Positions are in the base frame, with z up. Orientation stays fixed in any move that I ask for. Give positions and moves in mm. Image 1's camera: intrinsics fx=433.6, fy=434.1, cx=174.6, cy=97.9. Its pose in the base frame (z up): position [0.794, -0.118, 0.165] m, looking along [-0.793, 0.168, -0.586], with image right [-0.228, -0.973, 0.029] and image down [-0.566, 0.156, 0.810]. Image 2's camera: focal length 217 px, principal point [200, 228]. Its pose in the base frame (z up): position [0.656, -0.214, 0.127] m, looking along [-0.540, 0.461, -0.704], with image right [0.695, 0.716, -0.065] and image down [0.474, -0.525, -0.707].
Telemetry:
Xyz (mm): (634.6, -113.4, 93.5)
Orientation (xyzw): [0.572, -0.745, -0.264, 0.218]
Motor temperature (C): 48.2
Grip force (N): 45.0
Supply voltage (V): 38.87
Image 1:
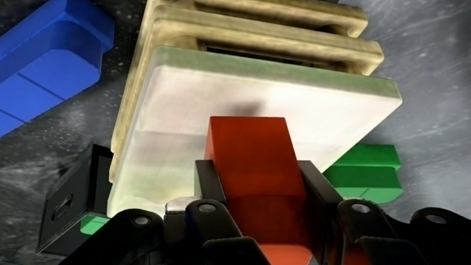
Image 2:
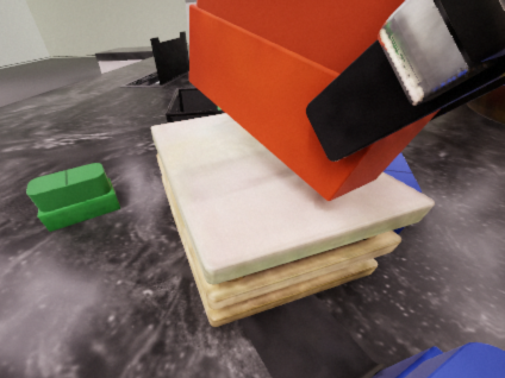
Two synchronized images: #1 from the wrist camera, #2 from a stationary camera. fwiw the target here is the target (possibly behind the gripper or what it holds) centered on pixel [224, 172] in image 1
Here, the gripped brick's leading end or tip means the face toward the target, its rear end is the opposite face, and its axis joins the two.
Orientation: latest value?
[0.572, -0.745, -0.264, 0.218]
